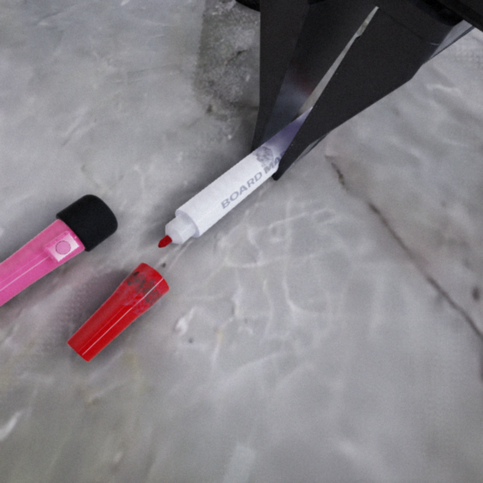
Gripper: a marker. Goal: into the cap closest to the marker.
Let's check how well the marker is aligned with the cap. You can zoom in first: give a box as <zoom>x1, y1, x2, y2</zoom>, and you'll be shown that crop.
<zoom>80, 170, 220, 310</zoom>
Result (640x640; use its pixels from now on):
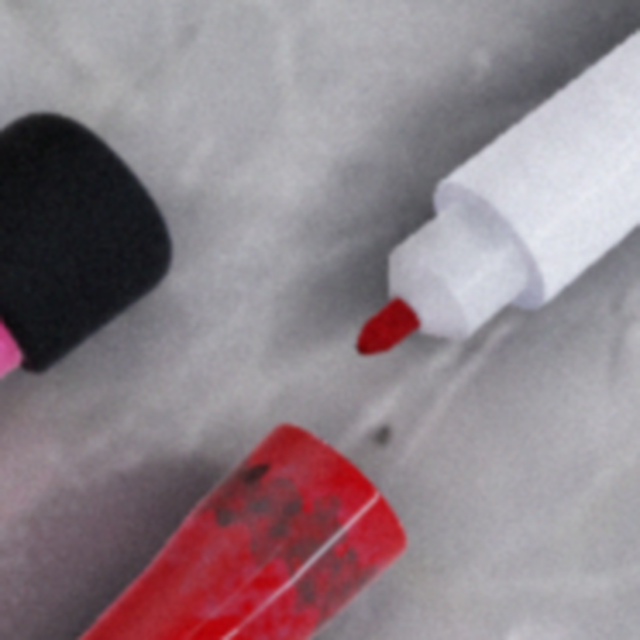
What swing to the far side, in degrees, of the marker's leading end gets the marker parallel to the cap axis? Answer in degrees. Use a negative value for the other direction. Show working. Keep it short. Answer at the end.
Leading end at [357, 352]
30 mm back along its center line: [606, 152]
If it were straight, that would be at [588, 139]
The difference has a component of 5.3 px to the near side
At about 5.44 px/mm, that's 5.3 / 5.44 = 1.0 mm
Its back end leans asin(1.0 / 30) = 2° that way, so its leading end points to the far side
So: -2
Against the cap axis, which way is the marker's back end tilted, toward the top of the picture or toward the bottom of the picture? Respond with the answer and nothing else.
down
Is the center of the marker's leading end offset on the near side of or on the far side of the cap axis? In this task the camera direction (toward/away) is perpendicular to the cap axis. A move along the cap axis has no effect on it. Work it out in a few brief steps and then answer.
Leading end at [357, 352], cap at [342, 487]
Gap along the axis ≈ 10.0 mm
Pushed straight in, it lands at [268, 434]
Its miss has a component of 14.0 px to the far side
Scale that way ≈ 3.34 px/mm
Offset = 14.0 / 3.34 = 4.2 mm
So: far side
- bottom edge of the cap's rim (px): [400, 544]
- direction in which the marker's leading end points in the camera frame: [-0.65, 0.60, -0.46]
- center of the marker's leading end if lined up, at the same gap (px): [430, 402]
